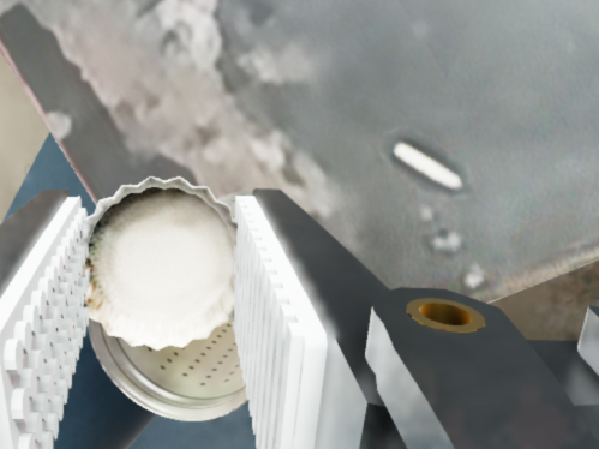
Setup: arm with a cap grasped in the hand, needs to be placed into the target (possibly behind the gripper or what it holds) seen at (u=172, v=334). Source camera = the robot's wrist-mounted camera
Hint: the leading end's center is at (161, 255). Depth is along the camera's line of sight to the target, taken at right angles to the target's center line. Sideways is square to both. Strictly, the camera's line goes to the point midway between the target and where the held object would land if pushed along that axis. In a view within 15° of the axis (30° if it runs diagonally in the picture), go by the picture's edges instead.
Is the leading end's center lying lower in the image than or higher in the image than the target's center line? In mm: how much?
higher, 12.1 mm
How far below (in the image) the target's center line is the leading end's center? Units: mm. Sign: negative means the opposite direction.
-12.1
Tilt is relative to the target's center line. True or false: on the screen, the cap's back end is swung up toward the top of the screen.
False
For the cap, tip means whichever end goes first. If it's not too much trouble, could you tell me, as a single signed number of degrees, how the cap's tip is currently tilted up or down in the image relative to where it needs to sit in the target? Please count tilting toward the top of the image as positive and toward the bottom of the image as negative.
+18°
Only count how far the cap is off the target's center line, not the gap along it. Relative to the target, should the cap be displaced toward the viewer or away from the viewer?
Away from the viewer
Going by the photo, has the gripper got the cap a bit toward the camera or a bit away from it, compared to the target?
A bit toward the camera, 13.3 mm.
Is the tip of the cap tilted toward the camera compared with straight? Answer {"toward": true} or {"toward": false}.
{"toward": false}
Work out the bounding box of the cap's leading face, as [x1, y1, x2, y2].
[85, 181, 236, 324]
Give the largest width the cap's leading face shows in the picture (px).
151 px
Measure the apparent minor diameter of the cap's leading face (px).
142 px
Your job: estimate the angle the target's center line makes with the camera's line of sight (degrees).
34 degrees
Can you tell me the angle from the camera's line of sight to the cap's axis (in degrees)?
19 degrees
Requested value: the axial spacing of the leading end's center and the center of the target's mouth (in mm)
7.7 mm
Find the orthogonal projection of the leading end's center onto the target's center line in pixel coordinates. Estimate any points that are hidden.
(155, 350)
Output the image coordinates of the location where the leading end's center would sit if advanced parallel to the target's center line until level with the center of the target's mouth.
(179, 243)
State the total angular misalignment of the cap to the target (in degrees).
24 degrees
